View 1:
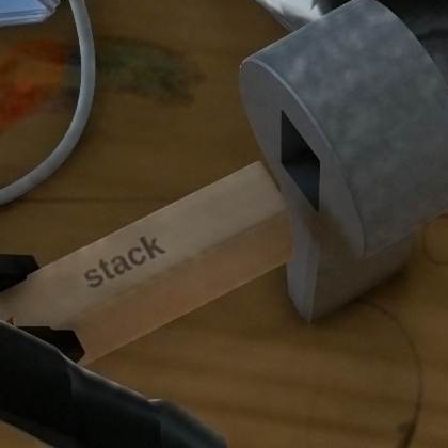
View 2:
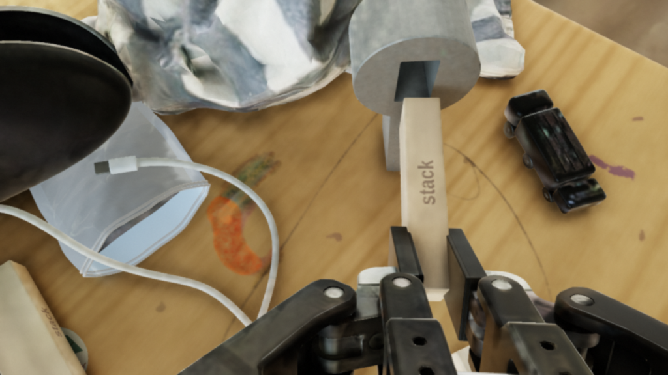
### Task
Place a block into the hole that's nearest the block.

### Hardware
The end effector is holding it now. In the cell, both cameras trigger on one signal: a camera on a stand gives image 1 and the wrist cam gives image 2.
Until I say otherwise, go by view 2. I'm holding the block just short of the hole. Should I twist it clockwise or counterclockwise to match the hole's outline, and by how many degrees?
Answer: Clockwise, 2 degrees.

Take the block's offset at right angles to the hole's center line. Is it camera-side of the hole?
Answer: No.

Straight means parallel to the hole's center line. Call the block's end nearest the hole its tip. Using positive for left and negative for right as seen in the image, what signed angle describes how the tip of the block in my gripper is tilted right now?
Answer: -5°

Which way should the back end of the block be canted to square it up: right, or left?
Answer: It should be canted right.

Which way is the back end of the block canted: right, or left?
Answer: It's canted left.

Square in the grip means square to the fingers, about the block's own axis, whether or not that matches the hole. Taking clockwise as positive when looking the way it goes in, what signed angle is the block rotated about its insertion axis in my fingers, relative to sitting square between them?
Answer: -2°

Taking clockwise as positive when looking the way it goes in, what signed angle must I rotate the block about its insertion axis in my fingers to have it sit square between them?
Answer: 2°

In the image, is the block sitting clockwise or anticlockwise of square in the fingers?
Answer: anticlockwise
